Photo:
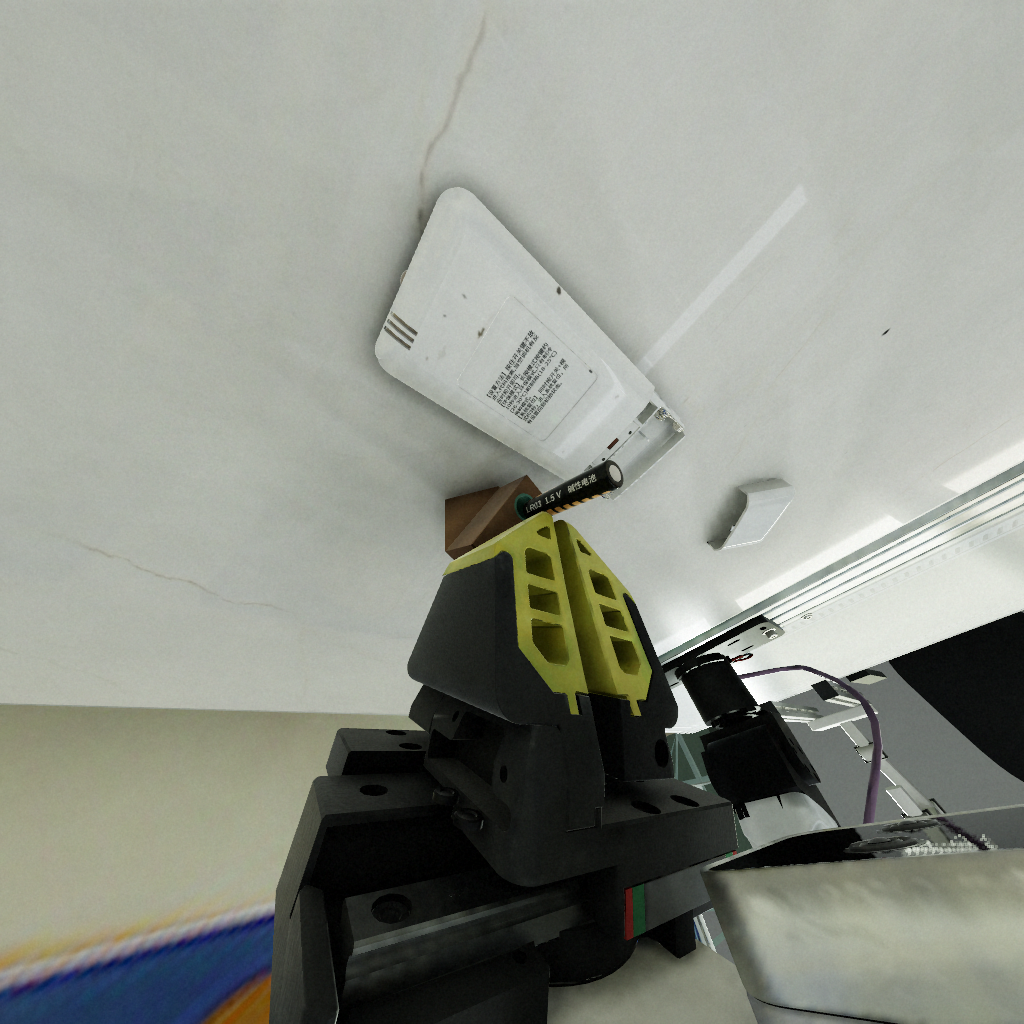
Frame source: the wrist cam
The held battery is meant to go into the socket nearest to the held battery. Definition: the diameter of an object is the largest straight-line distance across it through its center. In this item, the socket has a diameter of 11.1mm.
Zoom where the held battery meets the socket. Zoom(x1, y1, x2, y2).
zoom(460, 450, 590, 580)
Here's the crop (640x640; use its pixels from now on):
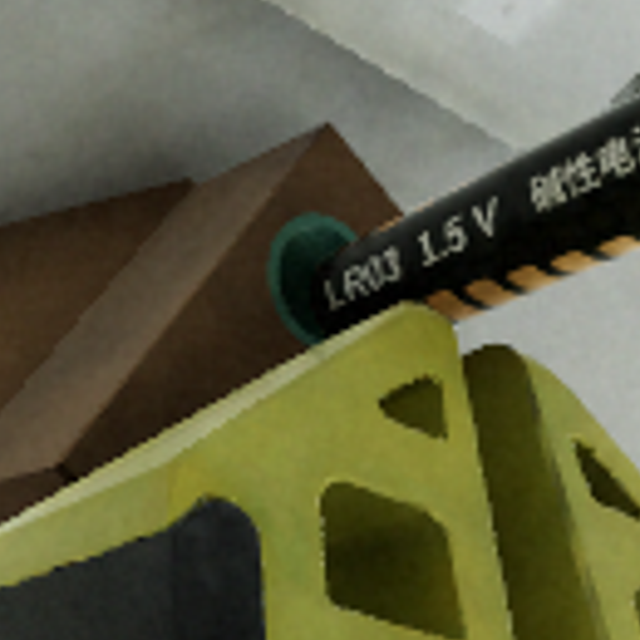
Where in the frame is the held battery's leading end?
[343, 309]
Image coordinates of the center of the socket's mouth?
[325, 283]
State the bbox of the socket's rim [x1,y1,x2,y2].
[278, 225, 370, 342]
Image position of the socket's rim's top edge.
[306, 226]
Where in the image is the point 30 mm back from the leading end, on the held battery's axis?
[597, 191]
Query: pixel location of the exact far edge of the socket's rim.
[366, 269]
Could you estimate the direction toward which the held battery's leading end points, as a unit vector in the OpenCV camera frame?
[-0.58, 0.29, 0.76]
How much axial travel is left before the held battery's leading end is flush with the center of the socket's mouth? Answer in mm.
3.6 mm
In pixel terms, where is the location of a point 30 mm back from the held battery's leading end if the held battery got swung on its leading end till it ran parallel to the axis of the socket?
[605, 224]
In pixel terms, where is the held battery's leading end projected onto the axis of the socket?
[350, 274]
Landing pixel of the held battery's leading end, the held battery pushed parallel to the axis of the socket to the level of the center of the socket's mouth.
[318, 317]
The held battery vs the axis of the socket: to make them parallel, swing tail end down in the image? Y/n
Yes
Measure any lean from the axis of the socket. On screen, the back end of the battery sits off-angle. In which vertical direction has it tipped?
Up
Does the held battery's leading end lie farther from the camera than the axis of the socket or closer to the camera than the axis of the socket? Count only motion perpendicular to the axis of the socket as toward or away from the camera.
Closer
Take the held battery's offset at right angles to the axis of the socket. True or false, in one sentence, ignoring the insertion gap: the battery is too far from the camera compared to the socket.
False, it is not too far from the camera.
